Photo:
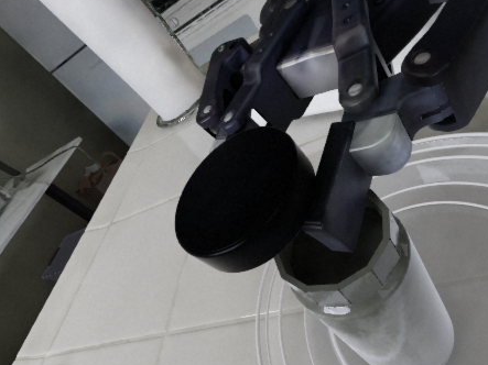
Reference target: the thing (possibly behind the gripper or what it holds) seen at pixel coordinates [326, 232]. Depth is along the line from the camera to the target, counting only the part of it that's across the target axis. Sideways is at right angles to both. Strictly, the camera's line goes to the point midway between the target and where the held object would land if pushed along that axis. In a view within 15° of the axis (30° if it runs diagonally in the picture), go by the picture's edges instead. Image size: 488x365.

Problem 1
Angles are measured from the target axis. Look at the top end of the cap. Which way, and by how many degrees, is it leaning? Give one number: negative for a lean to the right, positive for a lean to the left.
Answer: +4.5°
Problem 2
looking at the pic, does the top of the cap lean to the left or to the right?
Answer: left
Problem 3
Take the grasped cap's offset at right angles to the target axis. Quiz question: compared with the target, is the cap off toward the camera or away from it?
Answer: Away from it
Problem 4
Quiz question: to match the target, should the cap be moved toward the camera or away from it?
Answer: Toward it
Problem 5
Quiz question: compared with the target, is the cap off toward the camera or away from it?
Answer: Away from it
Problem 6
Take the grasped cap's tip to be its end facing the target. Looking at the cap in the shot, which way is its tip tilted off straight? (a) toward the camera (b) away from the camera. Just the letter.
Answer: b
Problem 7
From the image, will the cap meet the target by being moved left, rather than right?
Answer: No
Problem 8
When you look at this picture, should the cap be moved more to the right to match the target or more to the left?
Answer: right
